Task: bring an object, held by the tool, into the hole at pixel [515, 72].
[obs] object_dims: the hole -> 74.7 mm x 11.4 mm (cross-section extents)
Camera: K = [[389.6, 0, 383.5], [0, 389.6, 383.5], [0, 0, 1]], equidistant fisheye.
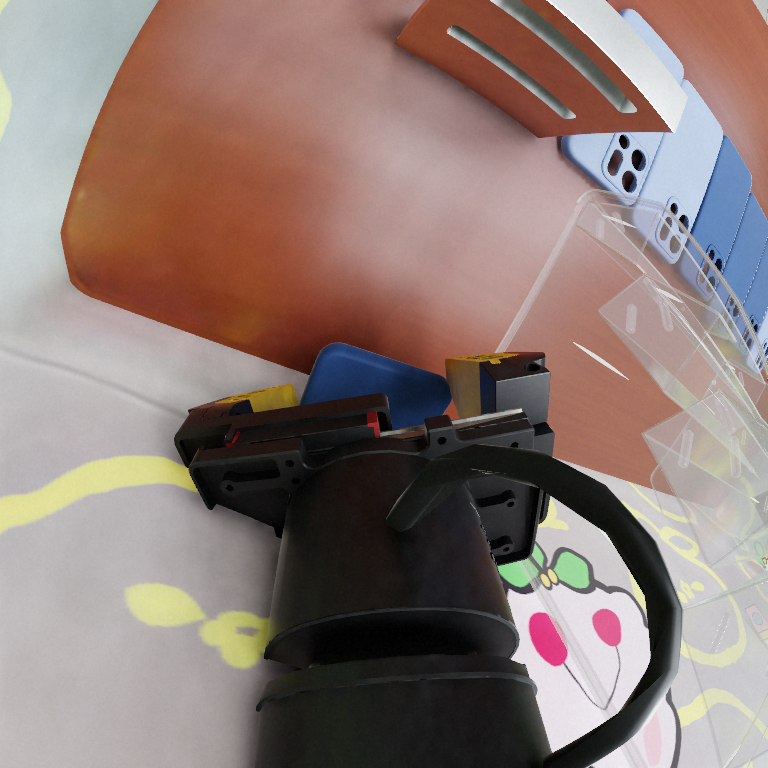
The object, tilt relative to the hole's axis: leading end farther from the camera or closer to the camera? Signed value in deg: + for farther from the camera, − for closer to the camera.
-10
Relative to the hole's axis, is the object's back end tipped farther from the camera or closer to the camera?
Farther
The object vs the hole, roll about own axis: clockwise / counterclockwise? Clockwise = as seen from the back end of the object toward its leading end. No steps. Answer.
Counterclockwise
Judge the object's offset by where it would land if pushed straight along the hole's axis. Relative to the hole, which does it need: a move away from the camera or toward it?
toward
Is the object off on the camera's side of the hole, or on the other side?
the other side
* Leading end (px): (395, 362)
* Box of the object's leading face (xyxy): [335, 338, 451, 386]
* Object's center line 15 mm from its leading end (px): (383, 386)
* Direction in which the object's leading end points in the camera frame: [0.40, -0.77, -0.49]
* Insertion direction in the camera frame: [0.44, -0.83, -0.33]
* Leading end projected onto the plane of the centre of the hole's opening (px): (539, 91)
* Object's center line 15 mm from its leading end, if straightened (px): (382, 388)
